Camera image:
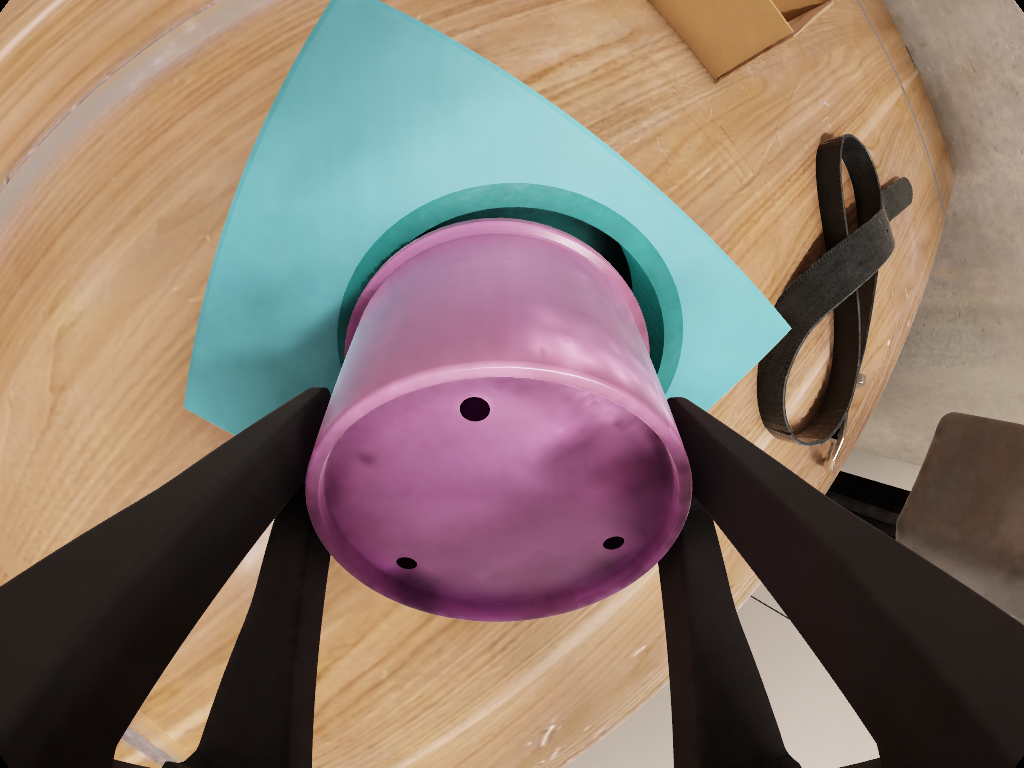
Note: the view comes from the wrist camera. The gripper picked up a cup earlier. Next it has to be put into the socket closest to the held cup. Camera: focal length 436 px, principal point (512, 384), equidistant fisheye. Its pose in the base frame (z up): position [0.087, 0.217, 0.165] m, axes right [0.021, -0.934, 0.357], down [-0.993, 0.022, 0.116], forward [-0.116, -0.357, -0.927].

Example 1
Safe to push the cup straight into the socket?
No. Tilt the cup's rear end 4.2 degrees away from the camera, pivoting on its leading end. Shift the cup 3.2 mm right. Then push it straight in.
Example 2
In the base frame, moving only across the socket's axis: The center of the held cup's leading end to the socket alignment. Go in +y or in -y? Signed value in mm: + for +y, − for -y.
-3.3
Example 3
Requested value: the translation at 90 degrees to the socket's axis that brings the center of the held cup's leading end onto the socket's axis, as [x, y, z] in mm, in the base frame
[-0.9, -3.3, 0.5]
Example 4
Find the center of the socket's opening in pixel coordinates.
(512, 363)
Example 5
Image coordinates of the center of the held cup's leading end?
(497, 369)
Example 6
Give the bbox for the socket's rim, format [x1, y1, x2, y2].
[357, 208, 663, 469]
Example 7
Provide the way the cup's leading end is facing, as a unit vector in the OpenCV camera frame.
[-0.03, -0.53, 0.84]
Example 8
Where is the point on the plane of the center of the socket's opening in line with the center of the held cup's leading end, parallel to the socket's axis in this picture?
(496, 358)
